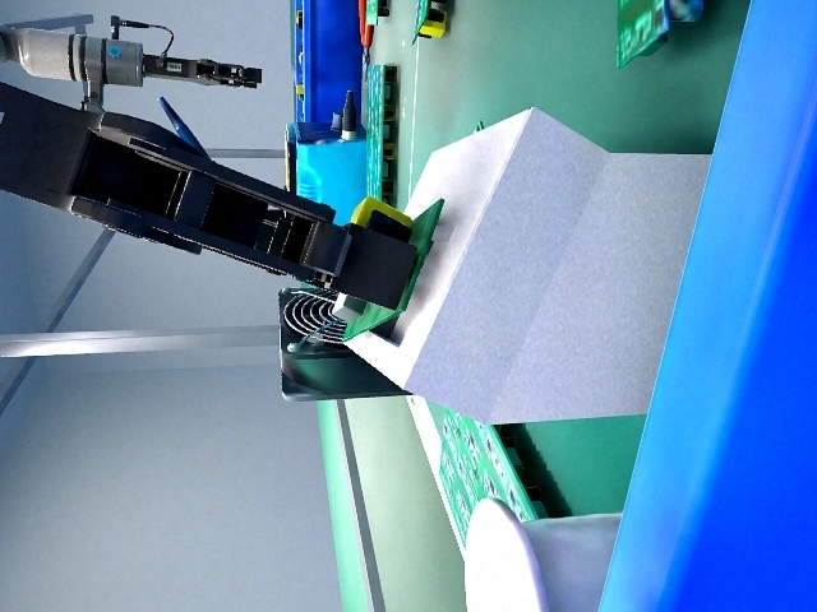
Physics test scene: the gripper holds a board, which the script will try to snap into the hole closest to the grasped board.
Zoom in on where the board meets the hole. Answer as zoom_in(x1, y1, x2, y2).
zoom_in(290, 130, 530, 370)
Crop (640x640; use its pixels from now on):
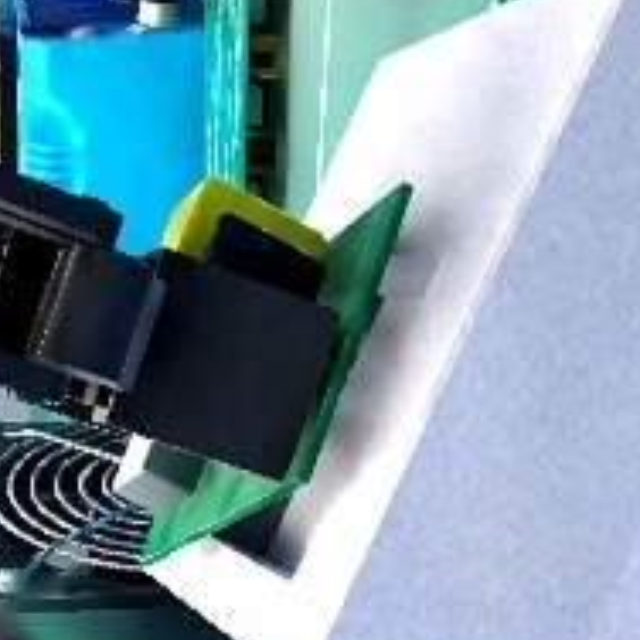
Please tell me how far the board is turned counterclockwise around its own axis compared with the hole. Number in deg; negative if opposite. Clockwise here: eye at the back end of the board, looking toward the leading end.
20
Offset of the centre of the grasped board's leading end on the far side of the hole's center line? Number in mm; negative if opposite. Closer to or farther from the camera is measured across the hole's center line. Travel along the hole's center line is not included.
0
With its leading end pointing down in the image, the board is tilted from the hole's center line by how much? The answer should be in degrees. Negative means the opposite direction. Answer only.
1
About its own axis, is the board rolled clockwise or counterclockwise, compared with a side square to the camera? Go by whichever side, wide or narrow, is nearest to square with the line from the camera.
Counterclockwise
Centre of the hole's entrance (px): [304, 403]
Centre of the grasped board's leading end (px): [271, 390]
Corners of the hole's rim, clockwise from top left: [314, 262], [446, 249], [291, 583], [191, 526]
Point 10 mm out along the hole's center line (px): [228, 366]
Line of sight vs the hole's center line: 75 deg
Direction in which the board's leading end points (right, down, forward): [0.85, 0.43, 0.30]
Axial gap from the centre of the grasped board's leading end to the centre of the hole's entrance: 4 mm
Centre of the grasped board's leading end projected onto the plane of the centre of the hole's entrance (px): [303, 406]
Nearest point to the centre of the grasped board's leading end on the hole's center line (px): [272, 387]
